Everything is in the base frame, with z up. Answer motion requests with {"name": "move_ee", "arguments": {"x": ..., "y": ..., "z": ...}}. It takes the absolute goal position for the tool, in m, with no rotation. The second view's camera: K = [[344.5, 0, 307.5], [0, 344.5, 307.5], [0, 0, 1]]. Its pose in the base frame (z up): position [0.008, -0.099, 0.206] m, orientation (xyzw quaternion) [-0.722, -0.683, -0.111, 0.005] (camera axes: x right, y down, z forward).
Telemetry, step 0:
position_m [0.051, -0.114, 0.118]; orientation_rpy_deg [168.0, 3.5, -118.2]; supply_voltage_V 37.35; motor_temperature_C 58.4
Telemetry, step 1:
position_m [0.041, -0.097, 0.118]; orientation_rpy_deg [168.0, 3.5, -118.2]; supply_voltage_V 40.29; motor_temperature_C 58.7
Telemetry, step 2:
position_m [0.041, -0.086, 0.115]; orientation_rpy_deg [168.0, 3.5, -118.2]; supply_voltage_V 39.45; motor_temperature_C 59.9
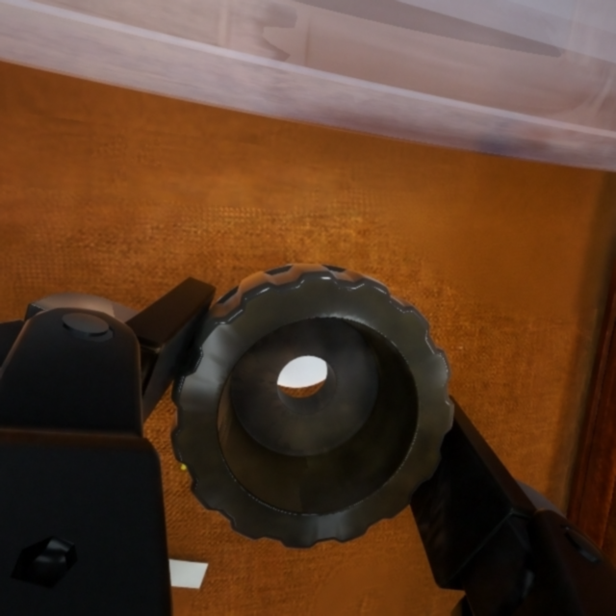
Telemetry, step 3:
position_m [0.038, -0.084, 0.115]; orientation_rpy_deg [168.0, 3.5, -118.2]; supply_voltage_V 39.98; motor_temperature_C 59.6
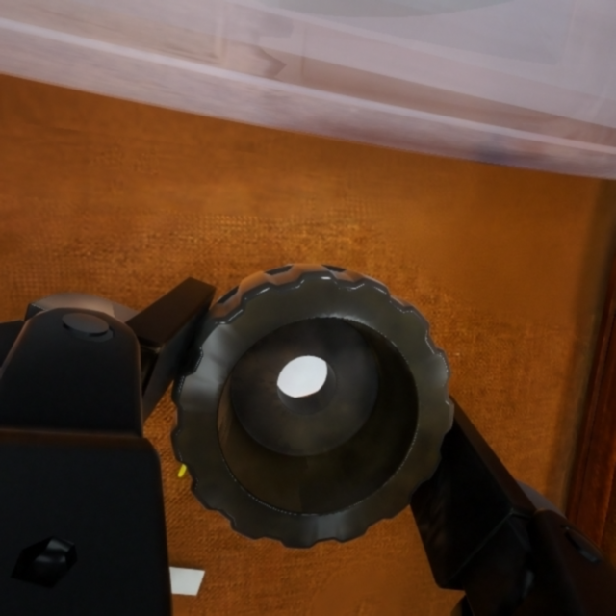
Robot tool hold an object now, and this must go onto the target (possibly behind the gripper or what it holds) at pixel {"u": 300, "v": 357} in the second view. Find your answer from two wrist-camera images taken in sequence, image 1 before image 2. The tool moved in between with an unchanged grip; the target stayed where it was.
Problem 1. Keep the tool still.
{"name": "move_ee", "arguments": {"x": 0.038, "y": -0.084, "z": 0.115}}
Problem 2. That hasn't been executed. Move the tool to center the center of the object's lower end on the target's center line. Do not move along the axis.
{"name": "move_ee", "arguments": {"x": 0.035, "y": -0.084, "z": 0.115}}
